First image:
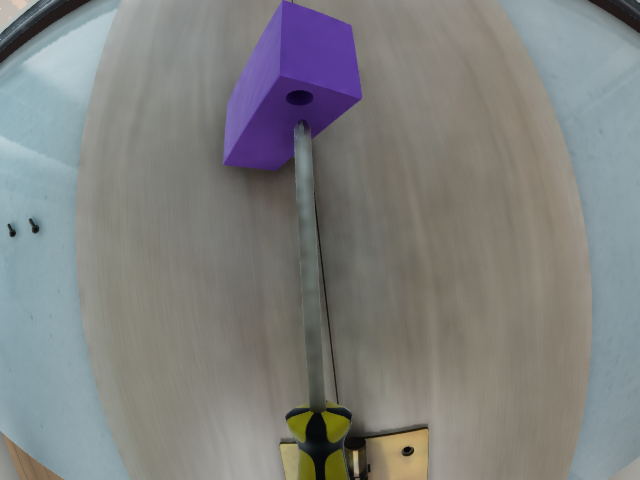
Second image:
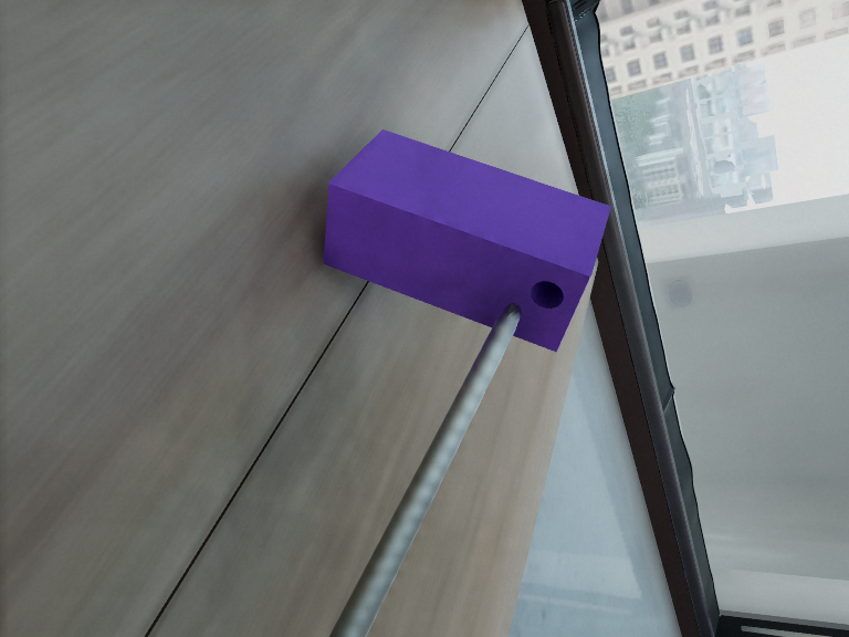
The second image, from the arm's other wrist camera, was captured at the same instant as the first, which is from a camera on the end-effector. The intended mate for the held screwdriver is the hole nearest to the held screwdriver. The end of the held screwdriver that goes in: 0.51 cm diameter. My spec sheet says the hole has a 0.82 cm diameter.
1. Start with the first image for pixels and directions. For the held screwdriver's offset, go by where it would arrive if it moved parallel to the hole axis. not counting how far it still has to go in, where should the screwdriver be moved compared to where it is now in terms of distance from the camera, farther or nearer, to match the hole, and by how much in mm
nearer, 7.2 mm
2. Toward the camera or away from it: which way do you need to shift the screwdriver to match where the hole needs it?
Toward
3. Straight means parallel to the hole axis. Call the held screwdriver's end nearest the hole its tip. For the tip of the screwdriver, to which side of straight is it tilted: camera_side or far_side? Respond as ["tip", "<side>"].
["tip", "camera_side"]
